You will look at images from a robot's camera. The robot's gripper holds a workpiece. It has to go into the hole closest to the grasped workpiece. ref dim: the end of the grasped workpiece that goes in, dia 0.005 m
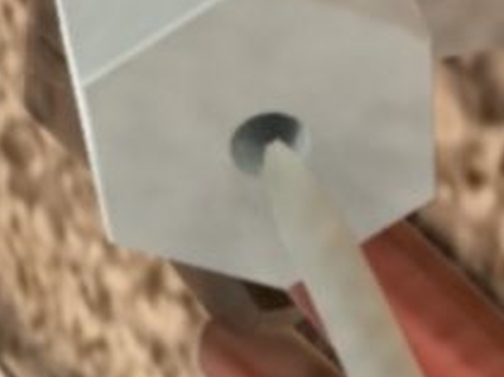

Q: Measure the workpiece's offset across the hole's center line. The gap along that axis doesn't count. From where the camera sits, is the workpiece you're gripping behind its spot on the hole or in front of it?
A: In front
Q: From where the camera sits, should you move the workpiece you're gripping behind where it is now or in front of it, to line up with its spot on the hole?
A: Behind
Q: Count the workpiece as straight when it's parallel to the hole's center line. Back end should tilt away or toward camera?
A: toward
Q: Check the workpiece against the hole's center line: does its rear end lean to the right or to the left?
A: Right
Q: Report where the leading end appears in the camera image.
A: (274, 145)
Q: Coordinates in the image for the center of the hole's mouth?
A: (270, 145)
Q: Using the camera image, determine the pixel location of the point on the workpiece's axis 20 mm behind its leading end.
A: (355, 313)
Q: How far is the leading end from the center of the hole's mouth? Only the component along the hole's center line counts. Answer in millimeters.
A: 4.8 mm
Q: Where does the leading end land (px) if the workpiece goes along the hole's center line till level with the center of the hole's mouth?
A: (263, 110)
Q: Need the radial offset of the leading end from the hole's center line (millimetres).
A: 3.7 mm
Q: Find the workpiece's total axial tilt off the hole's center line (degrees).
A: 7 degrees
